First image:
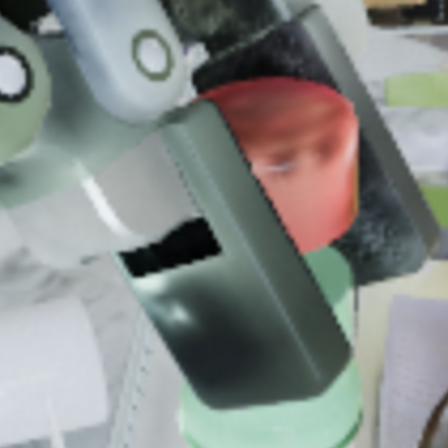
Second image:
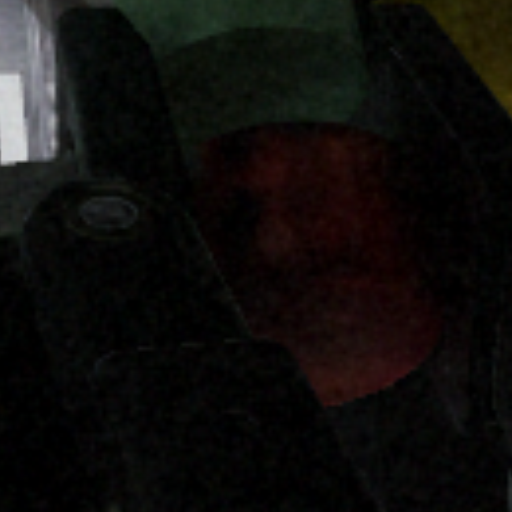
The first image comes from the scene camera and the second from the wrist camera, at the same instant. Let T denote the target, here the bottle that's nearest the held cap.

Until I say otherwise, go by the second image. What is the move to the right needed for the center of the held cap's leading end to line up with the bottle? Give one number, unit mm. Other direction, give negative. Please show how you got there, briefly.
Leading end at (273, 200), bottle at (250, 97)
Gap along the axis ≈ 10.4 mm
Pushed straight on, it lands at (252, 96)
Its miss has a component of 2.3 px to the right
Scale that way ≈ 11.17 px/mm
Offset = 2.3 / 11.17 = 0.2 mm
Answer: -0.2
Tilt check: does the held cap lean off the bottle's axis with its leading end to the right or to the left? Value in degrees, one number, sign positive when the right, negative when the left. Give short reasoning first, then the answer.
Leading end at (273, 200)
10 mm back along its center line: (297, 307)
If it were straight, that would be at (296, 310)
The difference has a component of 1.4 px to the right
At about 12.37 px/mm, that's 1.4 / 12.37 = 0.1 mm
Its tail end leans asin(0.1 / 10) = 1° that way, so its leading end points to the left
Answer: -1
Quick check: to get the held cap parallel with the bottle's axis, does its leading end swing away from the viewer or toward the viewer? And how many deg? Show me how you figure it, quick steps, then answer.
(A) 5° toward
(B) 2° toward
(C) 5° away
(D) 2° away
If it were straight, the held cap would be seen about 61° from end-on
It's seen about 59° from end-on
Its tail end leans 61 - 59 = 2° toward the viewer, so its leading end points away from the viewer
Answer: B
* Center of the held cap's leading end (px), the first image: (267, 209)
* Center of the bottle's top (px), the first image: (269, 276)
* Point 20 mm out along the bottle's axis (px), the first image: (265, 143)
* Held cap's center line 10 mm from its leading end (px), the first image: (261, 138)
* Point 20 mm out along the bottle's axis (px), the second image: (292, 307)
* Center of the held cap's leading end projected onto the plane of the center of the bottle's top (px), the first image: (269, 275)
